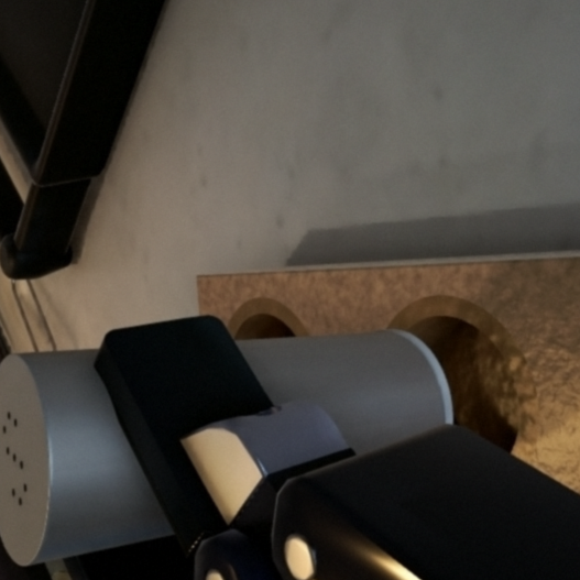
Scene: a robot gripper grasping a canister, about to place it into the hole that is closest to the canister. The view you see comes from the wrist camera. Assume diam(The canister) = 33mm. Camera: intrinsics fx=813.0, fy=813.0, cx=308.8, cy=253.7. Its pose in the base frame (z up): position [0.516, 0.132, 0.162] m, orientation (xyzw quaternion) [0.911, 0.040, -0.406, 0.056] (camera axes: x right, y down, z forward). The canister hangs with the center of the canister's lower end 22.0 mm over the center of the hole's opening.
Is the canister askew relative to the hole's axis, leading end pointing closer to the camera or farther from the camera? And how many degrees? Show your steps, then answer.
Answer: If it were straight, the canister would be seen about 44° from end-on
It's seen about 48° from end-on
Its tail end leans 48 - 44 = 4° farther from the camera, so its leading end points closer to the camera
So: 4° closer
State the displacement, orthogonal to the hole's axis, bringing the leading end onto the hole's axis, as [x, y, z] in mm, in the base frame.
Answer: [-3.5, -3.3, 0.0]
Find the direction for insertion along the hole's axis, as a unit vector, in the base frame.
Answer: [0.00, 0.00, -1.00]
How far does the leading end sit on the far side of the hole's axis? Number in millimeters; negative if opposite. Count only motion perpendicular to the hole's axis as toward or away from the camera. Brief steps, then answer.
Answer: Leading end at [397, 406], hole at [448, 398]
Gap along the axis ≈ 22.0 mm
Pushed straight in, it lands at [461, 388]
Its miss has a component of 15.3 px closer to the camera
Scale that way ≈ 3.31 px/mm
Offset = 15.3 / 3.31 = 4.6 mm
So: -4.6
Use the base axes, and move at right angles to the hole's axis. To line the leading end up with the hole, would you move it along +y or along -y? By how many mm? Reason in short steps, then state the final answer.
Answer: Move down in the image ≈ 1.4 mm, along [0.45, -0.89, 0.00]
Move farther from the camera ≈ 4.6 mm, along [-0.89, -0.45, 0.00]
y: 1.4 × -0.89 + 4.6 × -0.45 = -3.3 mm
So: 3.3 mm -y
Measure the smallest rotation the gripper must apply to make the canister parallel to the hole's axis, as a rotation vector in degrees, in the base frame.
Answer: [4, 6, 0]
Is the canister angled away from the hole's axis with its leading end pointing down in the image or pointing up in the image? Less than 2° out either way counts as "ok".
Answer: Down
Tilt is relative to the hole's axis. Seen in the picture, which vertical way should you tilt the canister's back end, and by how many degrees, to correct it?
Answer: Down, 6°
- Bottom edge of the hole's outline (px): [475, 480]
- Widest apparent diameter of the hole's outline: 170 px
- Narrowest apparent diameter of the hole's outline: 126 px
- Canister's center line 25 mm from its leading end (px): [302, 420]
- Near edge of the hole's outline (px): [514, 379]
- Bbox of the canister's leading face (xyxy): [348, 329, 454, 486]
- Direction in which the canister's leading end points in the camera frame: [0.80, 0.01, 0.60]
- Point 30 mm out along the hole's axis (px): [358, 424]
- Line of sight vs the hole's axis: 41°
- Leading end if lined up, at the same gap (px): [384, 417]
